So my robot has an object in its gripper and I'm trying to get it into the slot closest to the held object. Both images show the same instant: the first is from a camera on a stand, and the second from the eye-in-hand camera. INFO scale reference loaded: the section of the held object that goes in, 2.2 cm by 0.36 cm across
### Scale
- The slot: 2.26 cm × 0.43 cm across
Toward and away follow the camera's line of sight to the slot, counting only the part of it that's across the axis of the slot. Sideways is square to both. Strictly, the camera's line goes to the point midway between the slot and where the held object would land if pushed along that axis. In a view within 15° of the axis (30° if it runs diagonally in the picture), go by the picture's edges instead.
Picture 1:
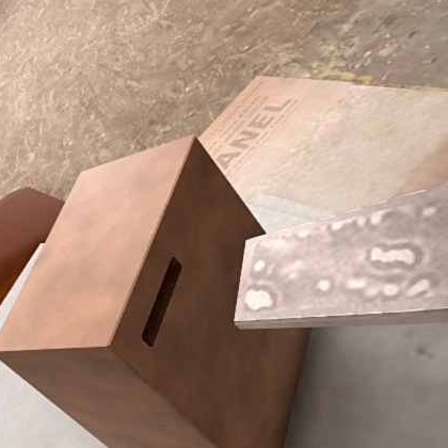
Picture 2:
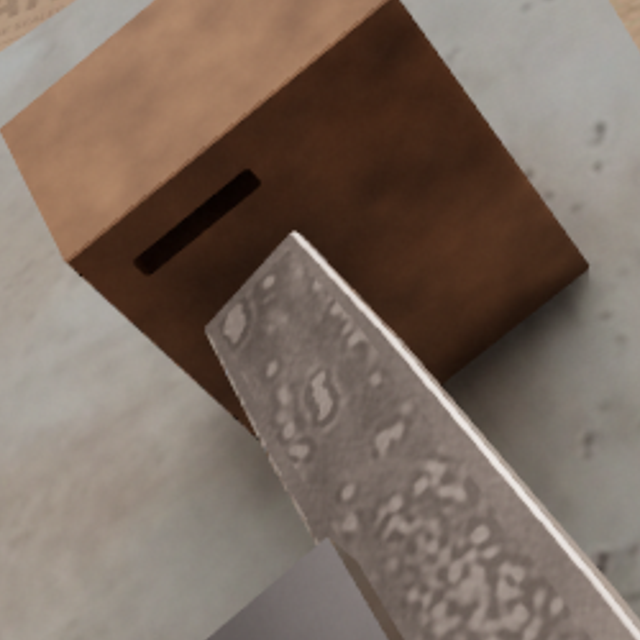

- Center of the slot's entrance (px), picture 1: (162, 300)
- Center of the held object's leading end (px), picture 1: (243, 283)
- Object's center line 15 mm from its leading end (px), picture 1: (318, 270)
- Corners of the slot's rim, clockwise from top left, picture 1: (172, 254), (182, 266), (151, 349), (140, 337)
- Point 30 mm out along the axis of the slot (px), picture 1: (293, 286)
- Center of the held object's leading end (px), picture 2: (254, 284)
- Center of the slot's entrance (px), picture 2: (197, 223)
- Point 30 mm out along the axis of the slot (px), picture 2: (267, 338)
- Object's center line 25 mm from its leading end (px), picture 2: (324, 383)
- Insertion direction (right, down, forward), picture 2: [-0.39, -0.61, 0.70]
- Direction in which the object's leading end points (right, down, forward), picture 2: [-0.41, -0.57, 0.71]
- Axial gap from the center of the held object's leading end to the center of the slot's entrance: 19 mm
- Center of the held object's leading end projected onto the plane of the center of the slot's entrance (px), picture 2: (210, 213)
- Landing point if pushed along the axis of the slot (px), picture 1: (166, 292)

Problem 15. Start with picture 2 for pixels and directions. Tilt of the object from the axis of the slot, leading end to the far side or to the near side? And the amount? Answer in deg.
Far side, 1°

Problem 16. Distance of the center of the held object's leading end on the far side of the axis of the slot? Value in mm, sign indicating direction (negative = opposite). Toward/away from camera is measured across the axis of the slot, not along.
0

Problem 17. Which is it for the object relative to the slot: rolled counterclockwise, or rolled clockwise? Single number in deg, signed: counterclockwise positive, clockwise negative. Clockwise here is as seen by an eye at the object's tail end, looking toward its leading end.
10

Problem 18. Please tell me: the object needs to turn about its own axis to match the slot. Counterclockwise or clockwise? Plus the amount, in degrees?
Clockwise, 10°

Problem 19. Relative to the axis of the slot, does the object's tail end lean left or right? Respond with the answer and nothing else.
Right

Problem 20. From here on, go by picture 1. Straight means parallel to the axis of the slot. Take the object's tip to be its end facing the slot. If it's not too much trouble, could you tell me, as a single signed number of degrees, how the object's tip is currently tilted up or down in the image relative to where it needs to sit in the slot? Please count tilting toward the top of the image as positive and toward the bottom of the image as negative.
-2°
